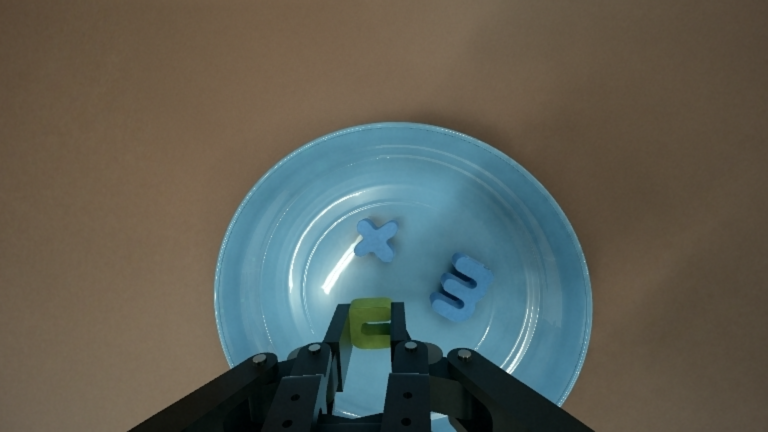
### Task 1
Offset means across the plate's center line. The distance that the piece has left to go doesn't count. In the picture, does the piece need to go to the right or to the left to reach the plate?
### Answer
It needs to go to the right.
